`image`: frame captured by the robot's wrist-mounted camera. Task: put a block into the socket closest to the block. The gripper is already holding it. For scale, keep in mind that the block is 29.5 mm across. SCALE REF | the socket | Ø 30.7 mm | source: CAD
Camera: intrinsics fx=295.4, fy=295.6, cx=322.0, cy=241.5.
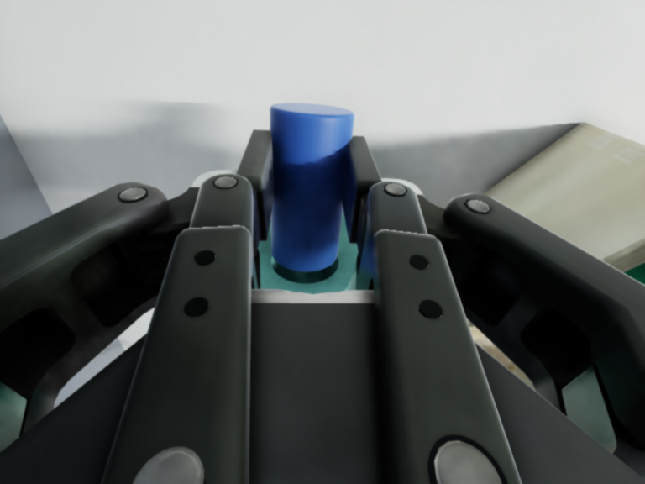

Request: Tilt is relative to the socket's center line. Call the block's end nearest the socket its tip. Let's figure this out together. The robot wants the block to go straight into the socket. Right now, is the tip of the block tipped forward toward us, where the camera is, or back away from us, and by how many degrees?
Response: Forward toward us, 5 degrees.

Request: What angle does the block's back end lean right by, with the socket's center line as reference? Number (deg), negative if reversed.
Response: 1

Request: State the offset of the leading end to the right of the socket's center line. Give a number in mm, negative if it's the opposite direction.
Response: -0.4

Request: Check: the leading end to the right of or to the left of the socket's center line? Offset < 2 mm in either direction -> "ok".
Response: ok
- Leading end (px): x=304, y=253
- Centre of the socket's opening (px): x=305, y=260
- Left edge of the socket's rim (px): x=271, y=259
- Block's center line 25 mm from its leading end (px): x=307, y=201
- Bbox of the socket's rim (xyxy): [271, 240, 338, 283]
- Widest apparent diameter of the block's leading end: 66 px
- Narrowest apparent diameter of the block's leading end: 36 px
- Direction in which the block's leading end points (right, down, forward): [-0.08, 0.85, 0.51]
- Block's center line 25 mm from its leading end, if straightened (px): x=306, y=203
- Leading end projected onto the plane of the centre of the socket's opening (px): x=304, y=259
